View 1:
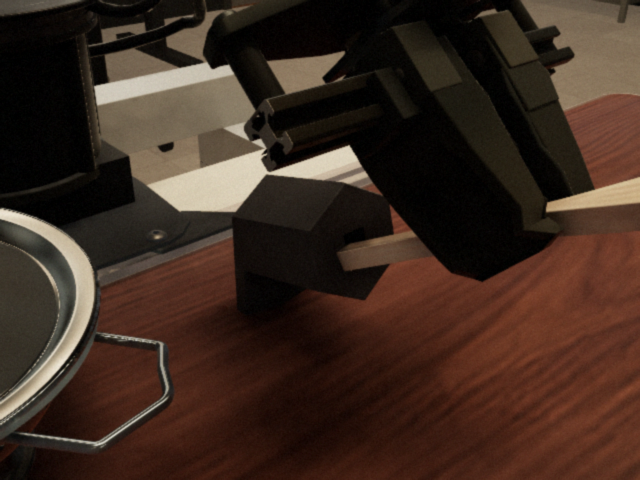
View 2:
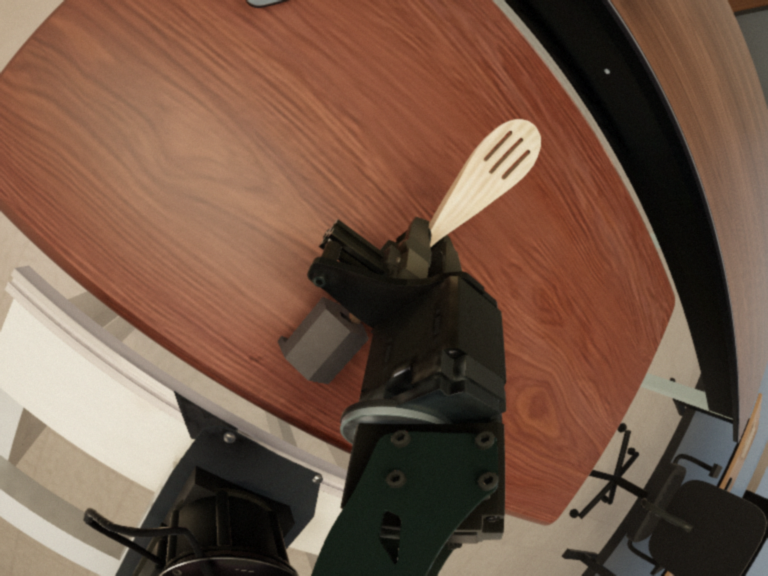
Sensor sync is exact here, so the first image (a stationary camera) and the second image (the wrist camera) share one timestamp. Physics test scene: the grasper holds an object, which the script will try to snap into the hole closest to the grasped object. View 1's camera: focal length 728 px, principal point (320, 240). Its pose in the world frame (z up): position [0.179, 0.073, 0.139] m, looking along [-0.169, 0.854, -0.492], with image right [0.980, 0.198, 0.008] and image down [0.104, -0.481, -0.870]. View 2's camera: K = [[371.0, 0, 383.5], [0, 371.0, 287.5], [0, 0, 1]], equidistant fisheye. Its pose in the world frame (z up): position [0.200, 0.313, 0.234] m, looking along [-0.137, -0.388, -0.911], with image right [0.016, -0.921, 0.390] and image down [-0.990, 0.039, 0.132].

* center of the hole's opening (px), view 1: (355, 243)
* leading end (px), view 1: (345, 257)
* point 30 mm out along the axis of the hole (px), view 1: (435, 258)
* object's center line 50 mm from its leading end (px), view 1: (489, 227)
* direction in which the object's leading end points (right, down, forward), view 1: [-0.63, 0.16, 0.76]
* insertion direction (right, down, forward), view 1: [-0.64, -0.13, 0.76]
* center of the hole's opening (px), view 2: (345, 317)
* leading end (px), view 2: (353, 319)
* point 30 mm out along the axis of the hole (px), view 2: (379, 277)
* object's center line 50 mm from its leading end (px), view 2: (409, 258)
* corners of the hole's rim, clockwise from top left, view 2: (339, 311), (349, 318), (351, 323), (341, 316)
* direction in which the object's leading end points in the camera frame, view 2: [-0.63, 0.67, 0.40]
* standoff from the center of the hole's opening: 1 mm
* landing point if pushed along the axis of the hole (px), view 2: (352, 320)
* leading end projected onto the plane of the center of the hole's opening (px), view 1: (343, 257)

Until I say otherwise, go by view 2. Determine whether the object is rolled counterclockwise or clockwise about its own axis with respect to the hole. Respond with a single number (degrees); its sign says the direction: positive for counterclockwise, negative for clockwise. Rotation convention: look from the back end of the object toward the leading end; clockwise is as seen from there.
5

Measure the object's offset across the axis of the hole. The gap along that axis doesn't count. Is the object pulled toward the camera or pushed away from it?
pushed

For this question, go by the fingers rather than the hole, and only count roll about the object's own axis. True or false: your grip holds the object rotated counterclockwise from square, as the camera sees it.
True

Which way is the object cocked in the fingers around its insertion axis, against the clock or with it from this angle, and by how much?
Against the clock, 6°

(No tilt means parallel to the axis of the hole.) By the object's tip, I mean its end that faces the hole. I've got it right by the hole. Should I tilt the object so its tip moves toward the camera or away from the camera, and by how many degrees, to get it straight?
Tip toward the camera, 16°

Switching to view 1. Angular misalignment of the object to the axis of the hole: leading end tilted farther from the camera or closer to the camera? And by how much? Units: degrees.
farther, 3°

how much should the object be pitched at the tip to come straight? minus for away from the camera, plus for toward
+3°
